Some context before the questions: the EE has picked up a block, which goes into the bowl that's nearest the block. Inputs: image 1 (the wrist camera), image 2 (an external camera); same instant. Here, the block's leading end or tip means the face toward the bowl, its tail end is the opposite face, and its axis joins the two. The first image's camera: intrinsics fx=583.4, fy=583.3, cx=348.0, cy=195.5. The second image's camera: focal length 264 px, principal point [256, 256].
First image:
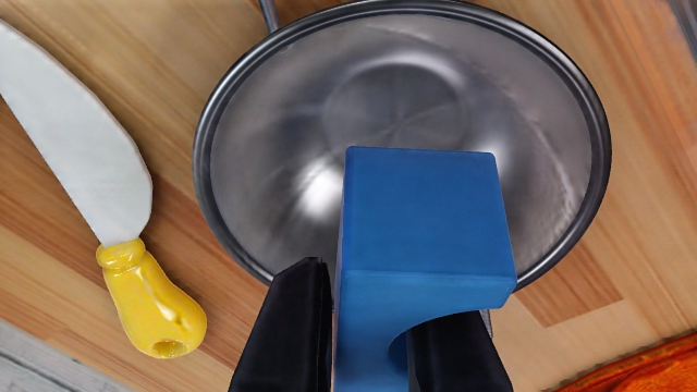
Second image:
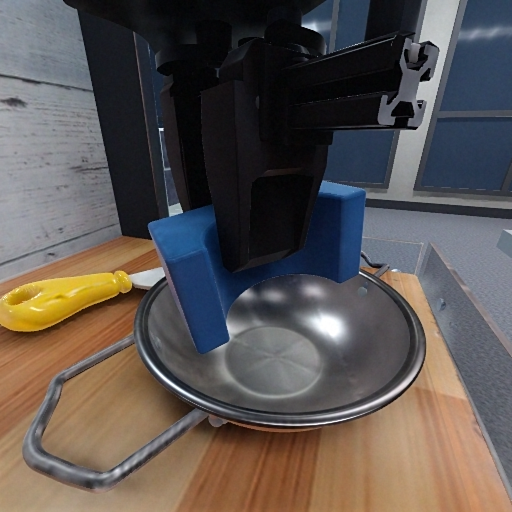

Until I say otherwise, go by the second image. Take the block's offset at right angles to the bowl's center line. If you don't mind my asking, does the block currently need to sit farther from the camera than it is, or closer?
farther
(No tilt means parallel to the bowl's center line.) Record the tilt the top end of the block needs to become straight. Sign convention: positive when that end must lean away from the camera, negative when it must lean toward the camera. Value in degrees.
7°
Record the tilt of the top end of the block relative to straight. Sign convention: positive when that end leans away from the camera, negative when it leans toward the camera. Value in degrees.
-7°
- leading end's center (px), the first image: [403, 230]
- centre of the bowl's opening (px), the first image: [398, 196]
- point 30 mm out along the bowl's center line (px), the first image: [402, 296]
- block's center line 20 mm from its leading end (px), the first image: [406, 307]
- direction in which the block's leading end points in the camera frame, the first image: [0.02, -0.79, 0.61]
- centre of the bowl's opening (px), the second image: [276, 296]
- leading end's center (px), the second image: [266, 288]
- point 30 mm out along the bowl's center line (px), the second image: [280, 218]
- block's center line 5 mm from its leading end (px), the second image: [265, 276]
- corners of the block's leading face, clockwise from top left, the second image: [173, 300], [307, 245], [362, 275], [200, 358]
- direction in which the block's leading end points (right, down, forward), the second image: [0.14, 0.86, 0.49]
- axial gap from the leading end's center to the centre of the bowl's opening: 6.1 mm
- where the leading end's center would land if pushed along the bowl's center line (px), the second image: [266, 302]
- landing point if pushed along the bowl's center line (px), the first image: [402, 213]
